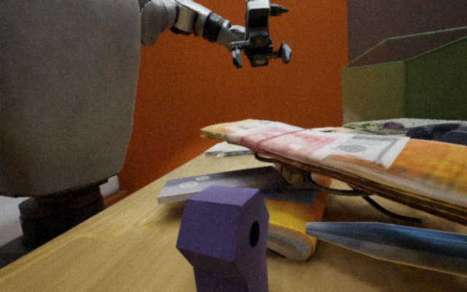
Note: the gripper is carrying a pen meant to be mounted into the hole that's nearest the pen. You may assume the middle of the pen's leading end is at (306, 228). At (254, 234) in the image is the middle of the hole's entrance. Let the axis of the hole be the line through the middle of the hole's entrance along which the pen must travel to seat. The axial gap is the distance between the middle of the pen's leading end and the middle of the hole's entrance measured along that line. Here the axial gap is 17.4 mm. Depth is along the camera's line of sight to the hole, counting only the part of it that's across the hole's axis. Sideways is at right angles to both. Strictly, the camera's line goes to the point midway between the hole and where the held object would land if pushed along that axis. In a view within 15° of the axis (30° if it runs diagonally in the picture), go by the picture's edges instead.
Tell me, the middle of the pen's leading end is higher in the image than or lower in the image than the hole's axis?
Higher
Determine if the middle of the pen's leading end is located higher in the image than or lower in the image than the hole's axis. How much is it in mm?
5 mm higher
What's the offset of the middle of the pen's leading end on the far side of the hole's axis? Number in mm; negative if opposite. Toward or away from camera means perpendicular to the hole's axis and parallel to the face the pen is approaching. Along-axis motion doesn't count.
+1
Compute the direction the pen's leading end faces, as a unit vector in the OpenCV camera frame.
[-0.88, 0.01, 0.47]
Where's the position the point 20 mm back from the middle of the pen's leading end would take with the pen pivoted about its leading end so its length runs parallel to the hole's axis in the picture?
(378, 239)
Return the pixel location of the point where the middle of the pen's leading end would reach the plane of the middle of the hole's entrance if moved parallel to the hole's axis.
(257, 220)
